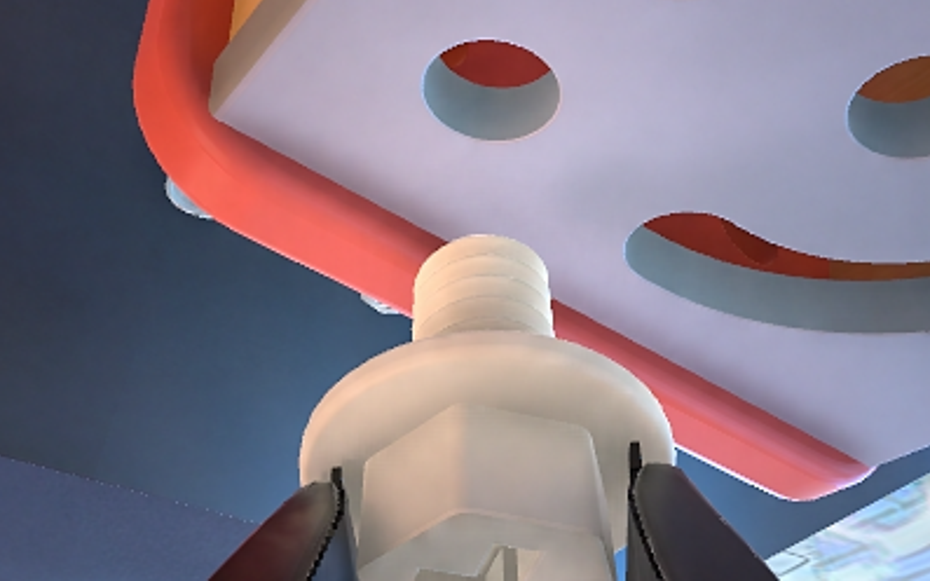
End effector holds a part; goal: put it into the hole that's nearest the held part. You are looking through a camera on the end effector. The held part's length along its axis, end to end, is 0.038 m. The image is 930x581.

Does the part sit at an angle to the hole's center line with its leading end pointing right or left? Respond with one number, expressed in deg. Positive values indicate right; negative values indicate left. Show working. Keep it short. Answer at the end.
Leading end at (484, 272)
30 mm back along its center line: (493, 505)
If it were straight, that would be at (456, 540)
The difference has a component of 31.1 px right
At about 11.45 px/mm, that's 31.1 / 11.45 = 2.7 mm
Its rear end leans asin(2.7 / 30) = 5° that way, so its leading end points left
Answer: -5

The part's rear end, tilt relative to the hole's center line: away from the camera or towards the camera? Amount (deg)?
12° towards

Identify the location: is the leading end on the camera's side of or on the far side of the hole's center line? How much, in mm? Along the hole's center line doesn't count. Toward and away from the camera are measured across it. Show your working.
Leading end at (484, 272), hole at (490, 93)
Gap along the axis ≈ 18.7 mm
Pushed straight in, it lands at (497, 146)
Its miss has a component of 51.6 px away from the camera
Scale that way ≈ 6.1 px/mm
Offset = 51.6 / 6.1 = 8.5 mm
Answer: 8.5 mm to the far side

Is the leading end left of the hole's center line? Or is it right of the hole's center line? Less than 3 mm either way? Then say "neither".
neither
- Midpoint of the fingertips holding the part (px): (487, 529)
